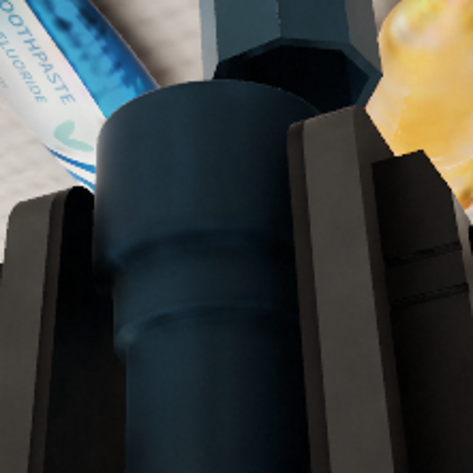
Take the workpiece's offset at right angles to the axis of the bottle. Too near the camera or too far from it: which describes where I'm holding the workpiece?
Too far from it.

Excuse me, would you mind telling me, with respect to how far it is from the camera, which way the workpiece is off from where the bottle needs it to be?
Too far from the camera

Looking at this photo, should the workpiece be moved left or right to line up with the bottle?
It should be moved right.

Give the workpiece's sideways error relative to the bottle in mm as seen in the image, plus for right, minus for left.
-8.6 mm

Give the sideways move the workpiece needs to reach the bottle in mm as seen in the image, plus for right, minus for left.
+8.6 mm
